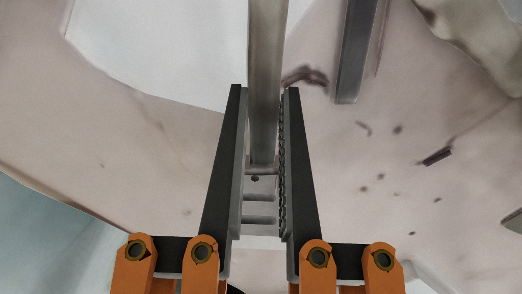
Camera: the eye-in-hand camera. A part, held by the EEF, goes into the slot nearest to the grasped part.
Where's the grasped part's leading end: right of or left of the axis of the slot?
Right
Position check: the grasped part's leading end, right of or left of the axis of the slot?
Right
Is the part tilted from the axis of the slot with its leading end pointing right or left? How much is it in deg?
Right, 1 degree
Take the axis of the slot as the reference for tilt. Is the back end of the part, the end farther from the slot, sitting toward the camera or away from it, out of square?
Toward the camera
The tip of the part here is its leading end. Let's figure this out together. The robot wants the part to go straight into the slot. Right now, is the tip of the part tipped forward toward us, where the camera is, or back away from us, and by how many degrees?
Back away from us, 6 degrees.
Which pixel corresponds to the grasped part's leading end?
[258, 194]
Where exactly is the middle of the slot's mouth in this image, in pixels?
[254, 197]
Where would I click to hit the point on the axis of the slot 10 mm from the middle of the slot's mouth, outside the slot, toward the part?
[254, 187]
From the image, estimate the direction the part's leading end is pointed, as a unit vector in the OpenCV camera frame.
[-0.03, 0.72, 0.69]
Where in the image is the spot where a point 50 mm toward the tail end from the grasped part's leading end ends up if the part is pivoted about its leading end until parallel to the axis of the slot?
[262, 134]
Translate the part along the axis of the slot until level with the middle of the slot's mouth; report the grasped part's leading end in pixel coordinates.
[258, 197]
